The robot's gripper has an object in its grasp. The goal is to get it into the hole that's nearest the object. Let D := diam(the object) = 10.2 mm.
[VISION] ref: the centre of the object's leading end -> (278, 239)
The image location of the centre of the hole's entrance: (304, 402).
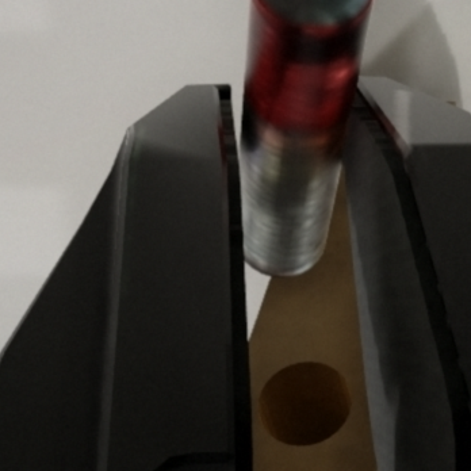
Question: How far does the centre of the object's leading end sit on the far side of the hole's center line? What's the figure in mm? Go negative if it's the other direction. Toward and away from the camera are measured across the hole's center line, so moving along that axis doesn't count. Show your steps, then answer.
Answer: Leading end at (278, 239), hole at (304, 402)
Gap along the axis ≈ 17.7 mm
Pushed straight in, it lands at (309, 338)
Its miss has a component of 59.0 px farther from the camera
Scale that way ≈ 7.18 px/mm
Offset = 59.0 / 7.18 = 8.2 mm
Answer: 8.2
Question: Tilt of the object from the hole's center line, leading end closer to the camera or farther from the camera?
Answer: farther
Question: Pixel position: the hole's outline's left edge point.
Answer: (258, 416)
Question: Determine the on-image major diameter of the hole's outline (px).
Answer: 95
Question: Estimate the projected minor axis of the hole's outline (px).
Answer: 82
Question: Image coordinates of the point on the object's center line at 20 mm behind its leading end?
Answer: (292, 139)
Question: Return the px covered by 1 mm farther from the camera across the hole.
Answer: 7.6
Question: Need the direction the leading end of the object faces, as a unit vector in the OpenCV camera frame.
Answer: [-0.01, 0.66, 0.75]
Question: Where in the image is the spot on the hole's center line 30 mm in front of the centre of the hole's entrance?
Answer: (245, 221)
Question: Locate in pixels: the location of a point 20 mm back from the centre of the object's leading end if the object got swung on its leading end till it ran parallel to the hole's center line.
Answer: (238, 105)
